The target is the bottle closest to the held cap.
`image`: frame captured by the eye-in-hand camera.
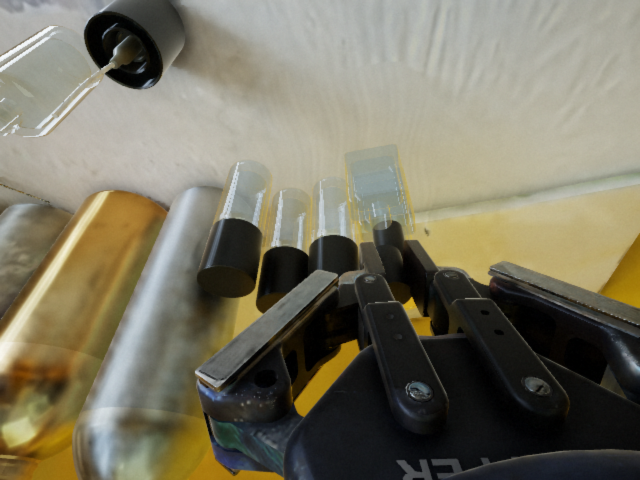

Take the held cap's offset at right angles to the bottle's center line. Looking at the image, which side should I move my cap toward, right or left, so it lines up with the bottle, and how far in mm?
Right, 1.4 mm
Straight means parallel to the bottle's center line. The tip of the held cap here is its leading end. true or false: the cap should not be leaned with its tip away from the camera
true
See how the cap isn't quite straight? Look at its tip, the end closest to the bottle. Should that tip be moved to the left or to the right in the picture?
Right
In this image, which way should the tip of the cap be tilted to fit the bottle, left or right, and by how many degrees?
Right, 4 degrees
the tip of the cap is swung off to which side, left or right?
left
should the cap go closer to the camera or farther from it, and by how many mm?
closer to the camera, 7.0 mm
